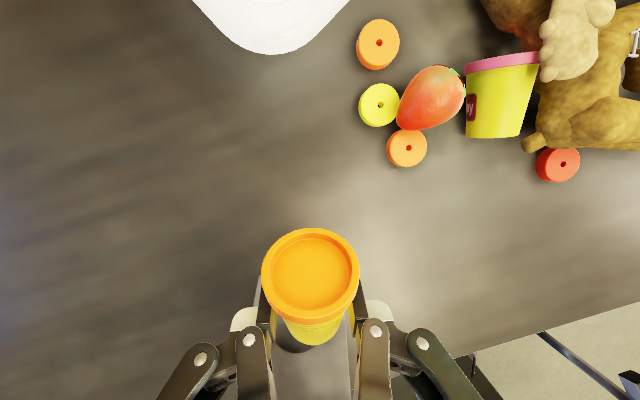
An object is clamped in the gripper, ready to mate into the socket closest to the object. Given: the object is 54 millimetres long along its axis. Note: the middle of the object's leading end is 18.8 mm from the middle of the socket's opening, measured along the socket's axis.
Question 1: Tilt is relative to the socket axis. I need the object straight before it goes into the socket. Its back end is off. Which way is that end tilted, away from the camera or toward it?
Away from the camera.
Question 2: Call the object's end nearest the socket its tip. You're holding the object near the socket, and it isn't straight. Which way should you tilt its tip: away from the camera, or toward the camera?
away
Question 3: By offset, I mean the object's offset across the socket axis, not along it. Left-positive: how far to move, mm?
10.8 mm
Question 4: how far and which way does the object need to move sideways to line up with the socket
10.8 mm left
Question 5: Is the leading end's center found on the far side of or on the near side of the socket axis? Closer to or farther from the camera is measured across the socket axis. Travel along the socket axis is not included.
Near side
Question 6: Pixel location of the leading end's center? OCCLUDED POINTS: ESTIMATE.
(313, 312)
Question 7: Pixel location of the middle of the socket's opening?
(298, 317)
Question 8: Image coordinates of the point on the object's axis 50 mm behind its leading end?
(310, 269)
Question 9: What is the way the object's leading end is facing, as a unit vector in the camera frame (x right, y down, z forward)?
[0.01, 0.76, 0.65]
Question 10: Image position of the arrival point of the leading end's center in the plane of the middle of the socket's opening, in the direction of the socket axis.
(313, 321)
